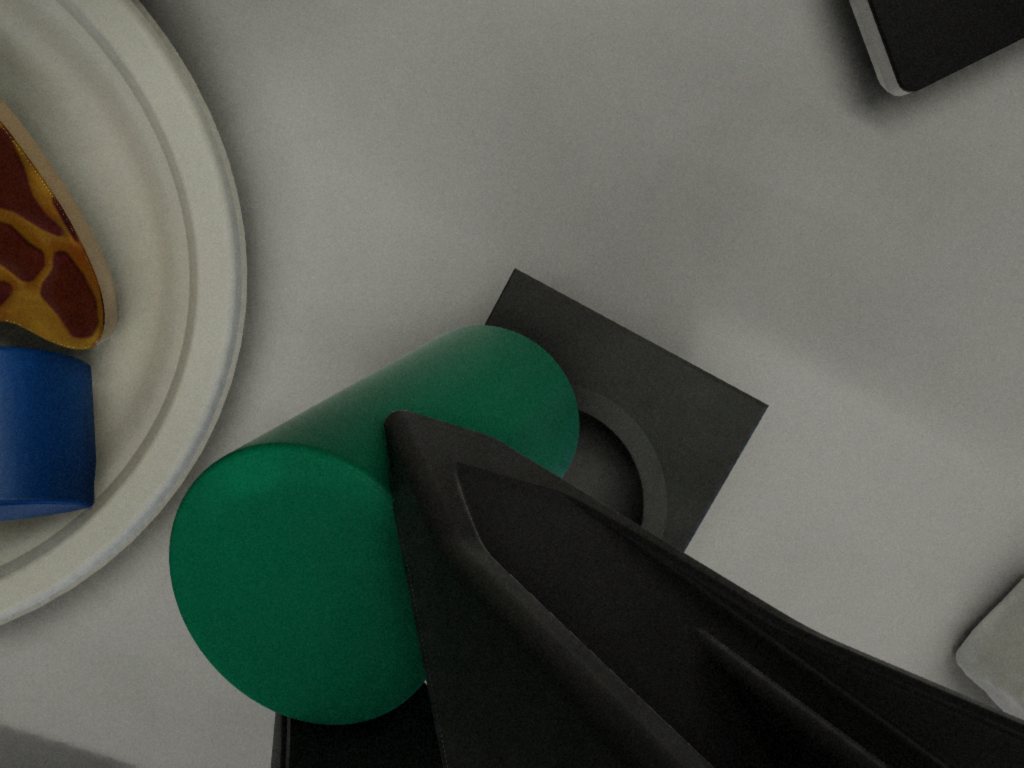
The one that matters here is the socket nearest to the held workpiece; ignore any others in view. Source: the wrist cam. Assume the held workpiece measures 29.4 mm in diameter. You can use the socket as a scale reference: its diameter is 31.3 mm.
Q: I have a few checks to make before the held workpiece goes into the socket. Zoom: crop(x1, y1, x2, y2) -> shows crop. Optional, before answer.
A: crop(240, 148, 860, 768)
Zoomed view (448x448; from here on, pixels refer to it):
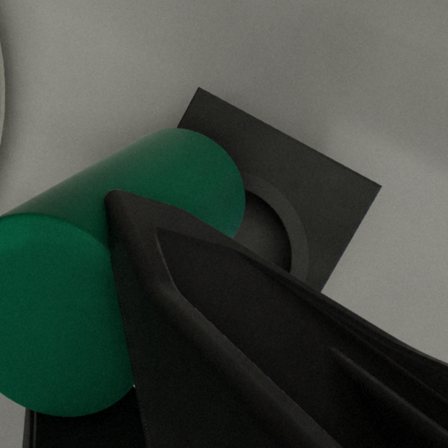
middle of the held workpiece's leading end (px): (178, 195)
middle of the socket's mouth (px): (221, 254)
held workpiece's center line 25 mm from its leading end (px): (136, 234)
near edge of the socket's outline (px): (289, 241)
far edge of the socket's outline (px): (157, 267)
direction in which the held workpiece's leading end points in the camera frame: [0.28, -0.25, 0.93]
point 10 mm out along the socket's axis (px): (210, 259)
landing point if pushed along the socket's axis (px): (191, 194)
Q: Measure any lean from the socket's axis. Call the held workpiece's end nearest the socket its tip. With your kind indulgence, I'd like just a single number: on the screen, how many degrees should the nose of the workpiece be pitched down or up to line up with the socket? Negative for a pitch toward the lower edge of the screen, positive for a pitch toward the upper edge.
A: -15.0°
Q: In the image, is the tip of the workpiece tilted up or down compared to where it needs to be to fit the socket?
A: up
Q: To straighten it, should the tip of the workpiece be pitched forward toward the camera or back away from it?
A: The tip should be pitched back away from the camera.
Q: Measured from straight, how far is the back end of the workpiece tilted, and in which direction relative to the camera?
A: 4.7°, away from the camera
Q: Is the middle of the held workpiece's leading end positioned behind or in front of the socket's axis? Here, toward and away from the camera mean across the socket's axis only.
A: behind
